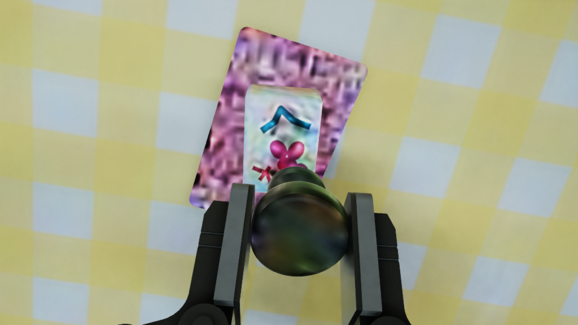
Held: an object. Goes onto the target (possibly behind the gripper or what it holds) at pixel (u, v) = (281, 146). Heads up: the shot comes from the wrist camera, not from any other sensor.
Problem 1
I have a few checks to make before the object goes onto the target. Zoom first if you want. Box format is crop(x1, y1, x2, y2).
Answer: crop(190, 60, 420, 290)
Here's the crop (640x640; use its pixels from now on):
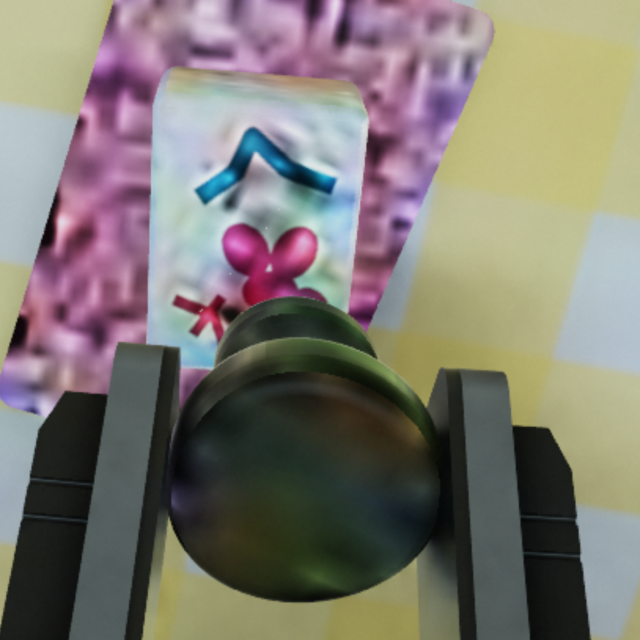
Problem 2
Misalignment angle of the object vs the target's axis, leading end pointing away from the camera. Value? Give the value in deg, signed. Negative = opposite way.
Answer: -2.8
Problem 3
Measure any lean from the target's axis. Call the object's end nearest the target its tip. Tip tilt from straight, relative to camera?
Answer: 2.8° toward the camera.
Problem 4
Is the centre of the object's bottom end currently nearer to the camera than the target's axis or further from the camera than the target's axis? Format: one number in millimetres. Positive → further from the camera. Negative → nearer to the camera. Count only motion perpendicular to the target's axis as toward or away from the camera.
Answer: 6.4
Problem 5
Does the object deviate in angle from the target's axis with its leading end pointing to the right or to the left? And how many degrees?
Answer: right, 1.1 degrees
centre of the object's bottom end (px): (297,369)
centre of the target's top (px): (253,242)
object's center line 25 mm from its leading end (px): (300,475)
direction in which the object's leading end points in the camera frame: [0.00, -0.40, 0.92]
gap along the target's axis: 31.5 mm
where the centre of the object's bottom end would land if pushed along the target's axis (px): (290,281)
